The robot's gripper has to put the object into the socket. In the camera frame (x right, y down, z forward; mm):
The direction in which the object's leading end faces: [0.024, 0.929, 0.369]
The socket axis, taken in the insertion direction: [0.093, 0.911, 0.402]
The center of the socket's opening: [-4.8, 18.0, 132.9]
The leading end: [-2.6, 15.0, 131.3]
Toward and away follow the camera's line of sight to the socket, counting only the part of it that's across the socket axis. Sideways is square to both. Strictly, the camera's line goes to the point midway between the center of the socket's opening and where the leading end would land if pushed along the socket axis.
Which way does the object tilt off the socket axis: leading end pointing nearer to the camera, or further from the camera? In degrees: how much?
nearer, 2°
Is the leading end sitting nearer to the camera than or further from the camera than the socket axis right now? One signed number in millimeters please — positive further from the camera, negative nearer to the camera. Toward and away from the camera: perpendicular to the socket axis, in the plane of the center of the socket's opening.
-0.5
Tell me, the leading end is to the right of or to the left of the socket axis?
right
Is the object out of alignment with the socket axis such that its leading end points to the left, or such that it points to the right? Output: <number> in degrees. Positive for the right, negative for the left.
-4
